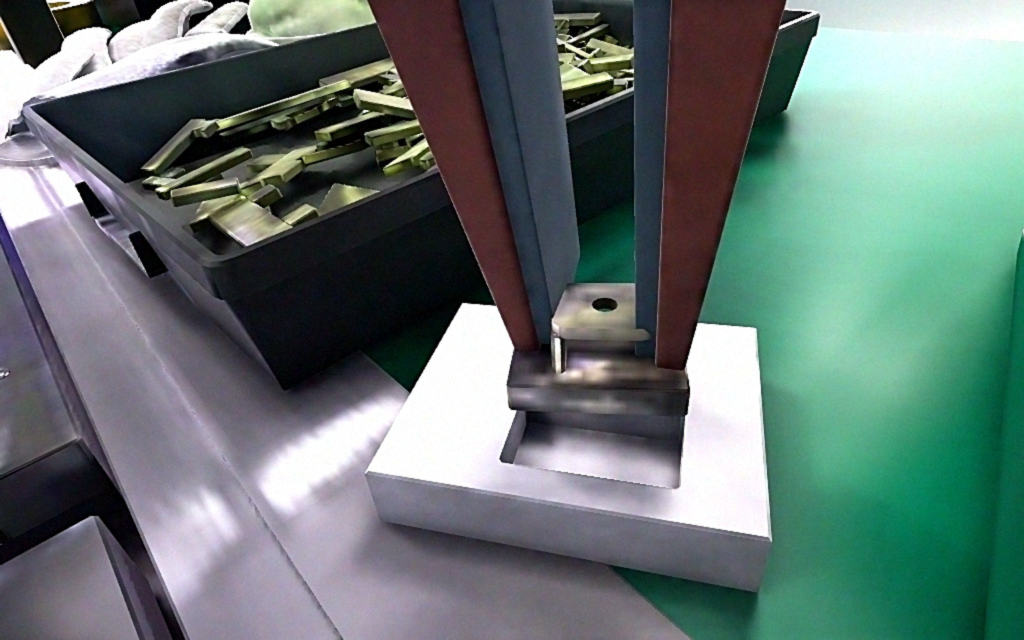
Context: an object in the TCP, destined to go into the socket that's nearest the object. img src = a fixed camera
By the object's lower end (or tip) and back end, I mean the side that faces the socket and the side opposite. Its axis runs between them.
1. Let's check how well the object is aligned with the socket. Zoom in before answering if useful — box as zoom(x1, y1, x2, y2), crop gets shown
zoom(390, 190, 720, 520)
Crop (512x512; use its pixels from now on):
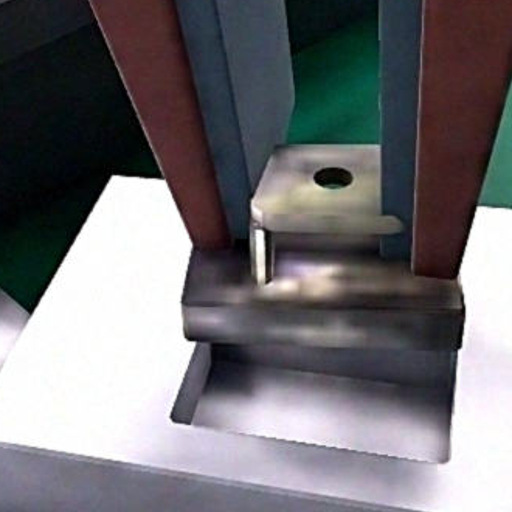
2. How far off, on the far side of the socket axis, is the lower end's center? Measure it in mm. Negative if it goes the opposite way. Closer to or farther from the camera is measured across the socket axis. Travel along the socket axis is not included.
2
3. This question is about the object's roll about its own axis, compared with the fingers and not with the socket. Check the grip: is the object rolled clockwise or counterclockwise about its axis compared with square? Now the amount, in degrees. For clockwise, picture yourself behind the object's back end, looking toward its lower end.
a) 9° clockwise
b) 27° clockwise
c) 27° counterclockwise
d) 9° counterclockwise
d
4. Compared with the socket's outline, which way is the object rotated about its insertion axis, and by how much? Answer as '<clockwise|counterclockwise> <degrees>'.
counterclockwise 8
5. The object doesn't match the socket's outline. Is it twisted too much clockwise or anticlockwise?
anticlockwise
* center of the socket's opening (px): (317, 380)
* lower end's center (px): (321, 294)
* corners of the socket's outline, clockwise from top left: (208, 310), (458, 340), (450, 465), (167, 421)
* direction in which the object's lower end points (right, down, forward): [0.07, 0.82, 0.57]
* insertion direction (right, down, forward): [0.08, 0.81, 0.58]
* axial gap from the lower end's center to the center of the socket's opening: 10 mm
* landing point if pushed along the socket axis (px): (321, 366)
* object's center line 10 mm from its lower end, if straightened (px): (320, 217)
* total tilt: 1°
